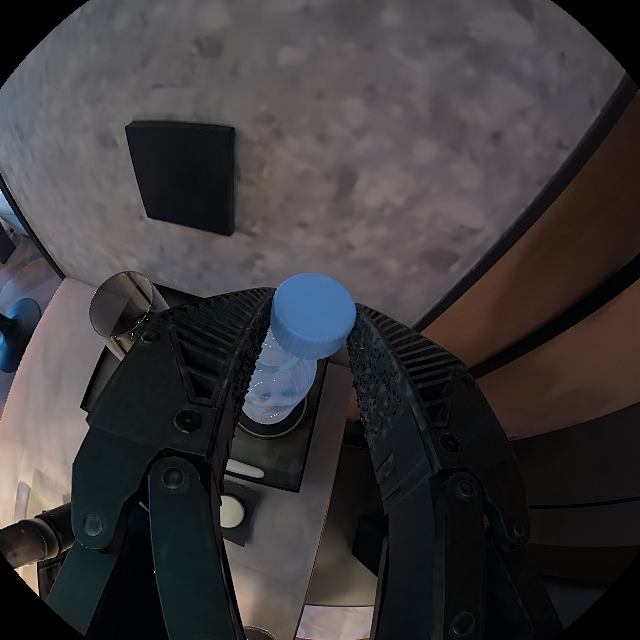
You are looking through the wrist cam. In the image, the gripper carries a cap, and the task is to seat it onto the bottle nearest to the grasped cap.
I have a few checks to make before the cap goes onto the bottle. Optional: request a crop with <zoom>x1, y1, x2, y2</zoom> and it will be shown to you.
<zoom>210, 230, 390, 410</zoom>
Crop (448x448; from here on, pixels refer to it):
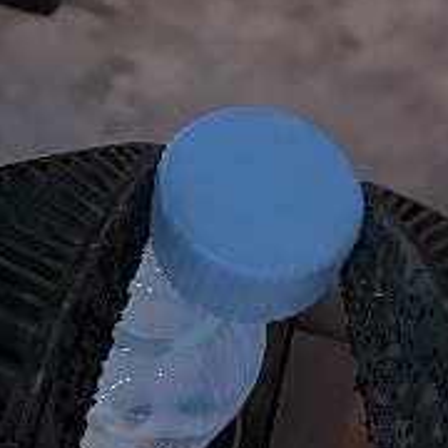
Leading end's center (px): [246, 235]
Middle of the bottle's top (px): [158, 262]
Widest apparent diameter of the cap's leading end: 193 px
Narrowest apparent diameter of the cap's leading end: 162 px
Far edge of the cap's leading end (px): [261, 160]
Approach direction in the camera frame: [-0.20, 0.46, 0.86]
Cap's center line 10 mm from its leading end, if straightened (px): [258, 203]
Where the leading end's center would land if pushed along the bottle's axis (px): [220, 303]
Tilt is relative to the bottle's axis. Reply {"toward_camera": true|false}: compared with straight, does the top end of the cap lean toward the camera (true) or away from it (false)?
{"toward_camera": false}
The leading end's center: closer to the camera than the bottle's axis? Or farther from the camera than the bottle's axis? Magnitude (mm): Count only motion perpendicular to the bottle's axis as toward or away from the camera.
Closer, 5 mm
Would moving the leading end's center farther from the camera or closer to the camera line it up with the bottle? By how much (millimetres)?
Farther, 5 mm
